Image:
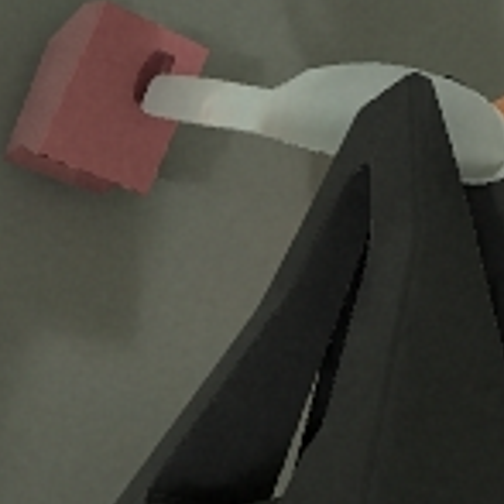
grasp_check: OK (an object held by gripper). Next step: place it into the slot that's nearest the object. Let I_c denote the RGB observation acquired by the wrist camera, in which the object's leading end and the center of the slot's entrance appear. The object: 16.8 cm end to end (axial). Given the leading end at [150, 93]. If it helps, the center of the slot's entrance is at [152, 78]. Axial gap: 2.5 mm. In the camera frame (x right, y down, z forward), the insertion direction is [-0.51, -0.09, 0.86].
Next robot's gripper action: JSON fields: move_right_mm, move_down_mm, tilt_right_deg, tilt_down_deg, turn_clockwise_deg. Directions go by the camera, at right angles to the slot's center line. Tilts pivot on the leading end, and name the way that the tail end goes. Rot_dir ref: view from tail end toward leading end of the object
{"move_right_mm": 1.2, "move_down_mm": -4.1, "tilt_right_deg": 0, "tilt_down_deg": 1, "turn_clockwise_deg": 0}
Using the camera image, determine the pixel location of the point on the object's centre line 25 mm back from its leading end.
[176, 97]
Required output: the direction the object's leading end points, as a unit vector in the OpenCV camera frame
[-0.51, -0.08, 0.86]
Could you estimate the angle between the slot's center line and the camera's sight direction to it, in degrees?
15°
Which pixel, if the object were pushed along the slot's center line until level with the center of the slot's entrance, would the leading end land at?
[148, 93]
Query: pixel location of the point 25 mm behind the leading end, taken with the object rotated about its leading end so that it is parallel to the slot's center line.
[176, 99]
